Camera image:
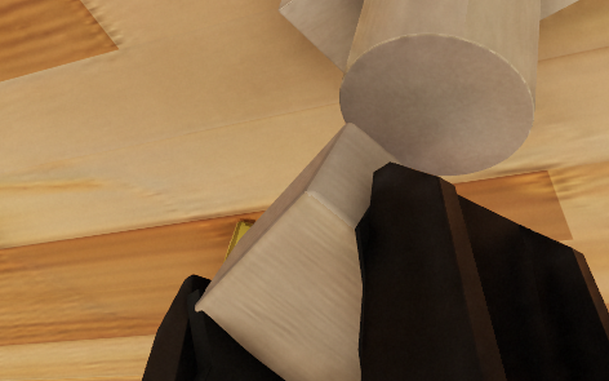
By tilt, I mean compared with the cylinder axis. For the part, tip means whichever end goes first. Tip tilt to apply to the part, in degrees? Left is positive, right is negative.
+11°

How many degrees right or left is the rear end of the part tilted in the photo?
11° left.

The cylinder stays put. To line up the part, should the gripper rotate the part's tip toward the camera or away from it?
Rotate the tip 11° toward the camera.

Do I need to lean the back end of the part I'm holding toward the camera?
No.

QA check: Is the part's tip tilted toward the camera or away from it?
The tip is tilted 11° away from the camera.

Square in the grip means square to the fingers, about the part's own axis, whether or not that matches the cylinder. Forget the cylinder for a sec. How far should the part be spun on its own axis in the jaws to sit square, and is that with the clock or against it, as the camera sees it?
10 degrees with the clock

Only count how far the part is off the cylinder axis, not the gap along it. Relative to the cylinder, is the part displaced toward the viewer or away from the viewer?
Away from the viewer

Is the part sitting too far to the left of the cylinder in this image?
Yes
